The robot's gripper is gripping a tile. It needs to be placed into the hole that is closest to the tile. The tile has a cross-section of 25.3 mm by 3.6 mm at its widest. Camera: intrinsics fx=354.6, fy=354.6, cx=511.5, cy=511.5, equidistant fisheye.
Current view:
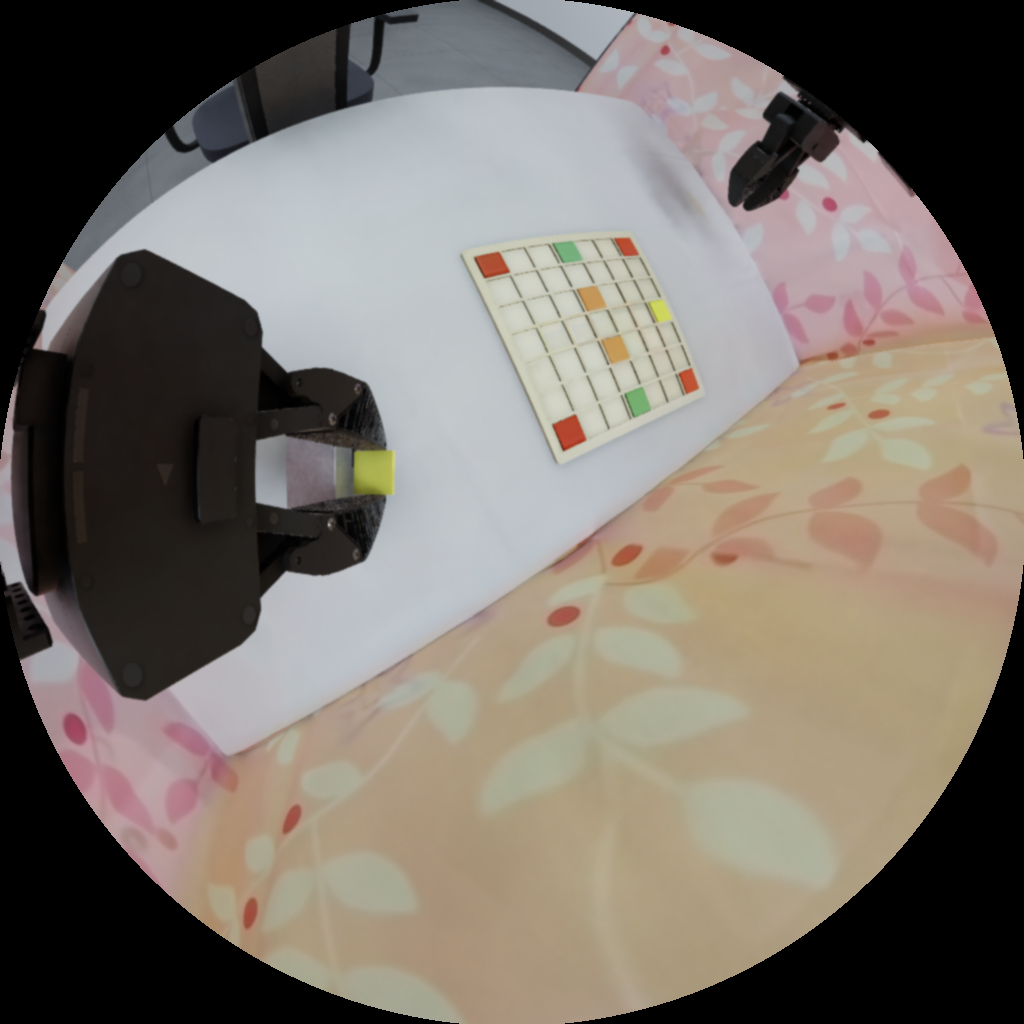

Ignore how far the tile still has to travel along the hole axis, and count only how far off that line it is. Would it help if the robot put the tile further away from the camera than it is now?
Yes
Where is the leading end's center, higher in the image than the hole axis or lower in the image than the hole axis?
lower
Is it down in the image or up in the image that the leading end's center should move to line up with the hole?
up
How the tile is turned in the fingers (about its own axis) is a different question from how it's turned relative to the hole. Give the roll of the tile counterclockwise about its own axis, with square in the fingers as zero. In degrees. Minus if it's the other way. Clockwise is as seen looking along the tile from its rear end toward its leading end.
-1
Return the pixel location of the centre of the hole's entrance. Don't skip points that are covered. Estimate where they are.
(353, 445)
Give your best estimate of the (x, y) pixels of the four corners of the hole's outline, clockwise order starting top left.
(352, 423), (356, 424), (355, 467), (351, 467)
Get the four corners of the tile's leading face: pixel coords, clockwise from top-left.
(354, 451), (357, 451), (356, 493), (353, 494)
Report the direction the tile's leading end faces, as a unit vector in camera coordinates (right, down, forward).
[-1.00, -0.03, 0.08]
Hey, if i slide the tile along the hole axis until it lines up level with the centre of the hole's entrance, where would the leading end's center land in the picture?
(349, 472)
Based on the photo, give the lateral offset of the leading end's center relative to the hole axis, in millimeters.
17 mm
